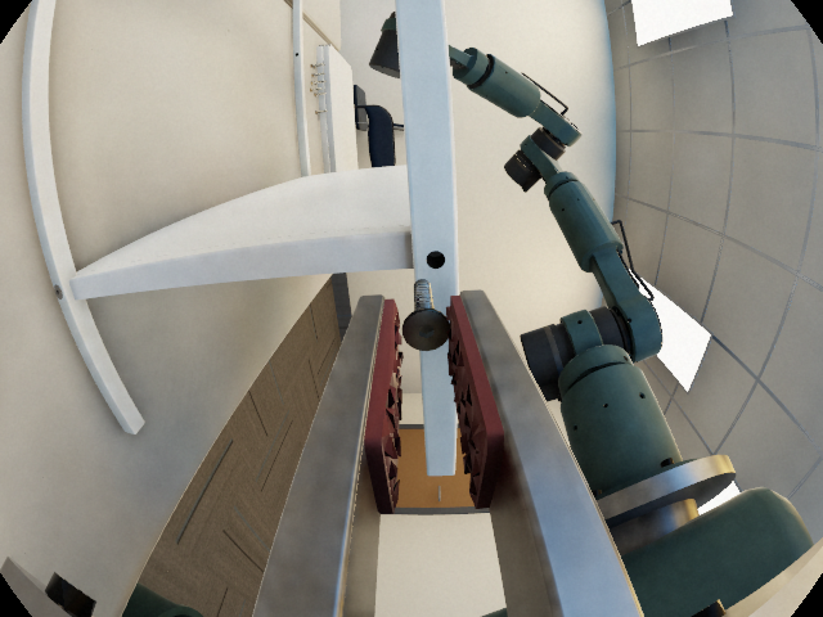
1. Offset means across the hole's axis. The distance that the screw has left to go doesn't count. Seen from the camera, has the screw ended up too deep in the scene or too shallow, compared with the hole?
Too deep
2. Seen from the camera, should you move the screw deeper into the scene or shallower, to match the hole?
Shallower
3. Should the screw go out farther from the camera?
No
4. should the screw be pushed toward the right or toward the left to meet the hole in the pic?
toward the right
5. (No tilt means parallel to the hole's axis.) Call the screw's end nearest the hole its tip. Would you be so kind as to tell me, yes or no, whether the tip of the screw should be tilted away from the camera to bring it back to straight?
No
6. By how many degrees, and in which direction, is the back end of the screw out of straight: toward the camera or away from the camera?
2°, toward the camera
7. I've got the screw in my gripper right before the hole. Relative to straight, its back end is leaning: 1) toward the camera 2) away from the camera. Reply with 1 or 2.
1
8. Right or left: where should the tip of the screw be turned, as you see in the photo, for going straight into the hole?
right
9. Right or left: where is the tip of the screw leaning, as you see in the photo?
left
